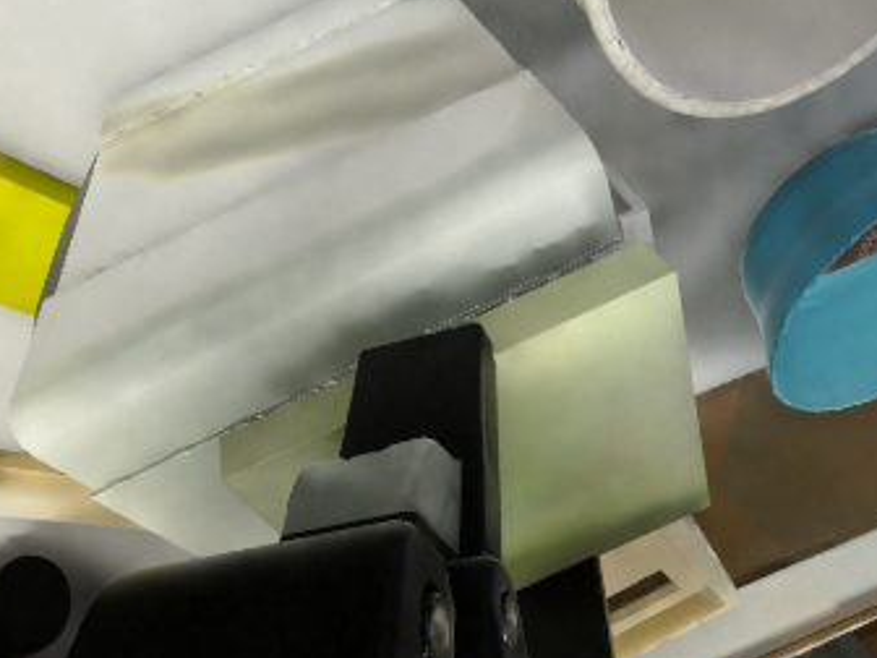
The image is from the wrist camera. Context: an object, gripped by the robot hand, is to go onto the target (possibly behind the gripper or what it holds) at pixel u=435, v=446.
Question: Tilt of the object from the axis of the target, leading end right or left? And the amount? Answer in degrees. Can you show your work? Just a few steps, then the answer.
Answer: Leading end at x=493, y=457
10 mm back along its center line: x=507, y=498
If it were straight, that would be at x=509, y=499
The difference has a component of 1.4 px left
At about 5.16 px/mm, that's 1.4 / 5.16 = 0.3 mm
Its back end leans asin(0.3 / 10) = 2° that way, so its leading end points right
Answer: 2° right
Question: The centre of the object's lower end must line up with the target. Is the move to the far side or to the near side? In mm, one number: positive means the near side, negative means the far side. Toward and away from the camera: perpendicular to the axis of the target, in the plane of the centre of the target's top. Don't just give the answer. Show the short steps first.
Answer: Leading end at x=493, y=457, target at x=435, y=446
Gap along the axis ≈ 12.8 mm
Pushed straight on, it lands at x=475, y=408
Its miss has a component of 22.2 px to the near side
Scale that way ≈ 2.58 px/mm
Offset = 22.2 / 2.58 = 8.6 mm
Answer: -8.6
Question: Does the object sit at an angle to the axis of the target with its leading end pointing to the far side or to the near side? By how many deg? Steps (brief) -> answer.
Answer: If it were straight, the object would be seen about 59° from end-on
It's seen about 55° from end-on
Its back end leans 59 - 55 = 4° to the near side, so its leading end points to the far side
Answer: 4° to the far side
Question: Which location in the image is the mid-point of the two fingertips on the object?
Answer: x=502, y=431
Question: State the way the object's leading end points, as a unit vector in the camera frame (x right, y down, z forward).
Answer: [-0.25, -0.58, 0.78]
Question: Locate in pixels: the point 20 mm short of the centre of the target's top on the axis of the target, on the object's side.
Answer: x=459, y=526
